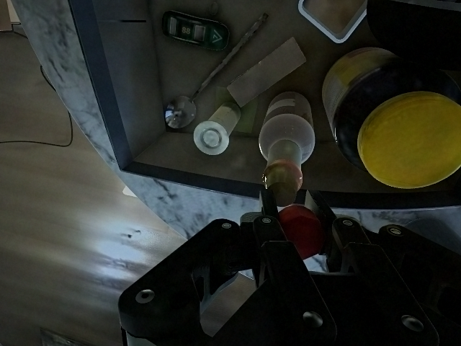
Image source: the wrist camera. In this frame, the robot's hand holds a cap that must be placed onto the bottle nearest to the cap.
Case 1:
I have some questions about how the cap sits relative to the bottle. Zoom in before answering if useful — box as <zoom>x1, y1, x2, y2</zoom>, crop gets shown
<zoom>250, 150, 350, 250</zoom>
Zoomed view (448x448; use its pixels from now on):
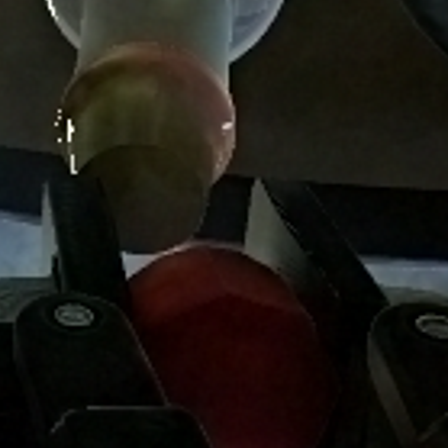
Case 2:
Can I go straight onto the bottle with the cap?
Not yet. Tilt the cap's back end 11.6° to the left and 14.9° away from the viewer, pivoting on its leading end. Shift the cap 9.0 mm to the left and 4.0 mm toward the viewer. Then slide it straight on.
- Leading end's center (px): (202, 338)
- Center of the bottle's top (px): (138, 201)
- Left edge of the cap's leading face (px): (103, 337)
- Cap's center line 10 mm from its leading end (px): (221, 376)
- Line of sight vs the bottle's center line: 33.2°
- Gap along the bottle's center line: 22.8 mm
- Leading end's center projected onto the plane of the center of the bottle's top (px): (204, 230)
